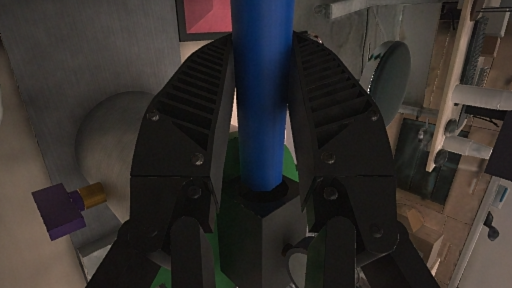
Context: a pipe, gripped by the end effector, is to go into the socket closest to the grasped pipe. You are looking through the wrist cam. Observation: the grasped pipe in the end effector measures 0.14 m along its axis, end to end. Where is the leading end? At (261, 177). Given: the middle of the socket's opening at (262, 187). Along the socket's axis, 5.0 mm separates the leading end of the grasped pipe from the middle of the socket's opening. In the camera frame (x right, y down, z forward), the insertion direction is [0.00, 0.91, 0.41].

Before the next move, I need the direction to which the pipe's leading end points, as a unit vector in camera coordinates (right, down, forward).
[0.01, 0.77, 0.63]

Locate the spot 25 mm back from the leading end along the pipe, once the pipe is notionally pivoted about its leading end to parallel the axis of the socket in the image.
(261, 135)

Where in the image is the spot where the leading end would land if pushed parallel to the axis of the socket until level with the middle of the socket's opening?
(261, 184)

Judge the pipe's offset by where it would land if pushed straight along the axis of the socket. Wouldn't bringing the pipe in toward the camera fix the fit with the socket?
Yes

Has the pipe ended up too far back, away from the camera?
Yes

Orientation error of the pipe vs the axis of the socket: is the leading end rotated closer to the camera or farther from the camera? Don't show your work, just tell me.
farther

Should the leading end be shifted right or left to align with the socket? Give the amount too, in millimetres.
0.5 mm right
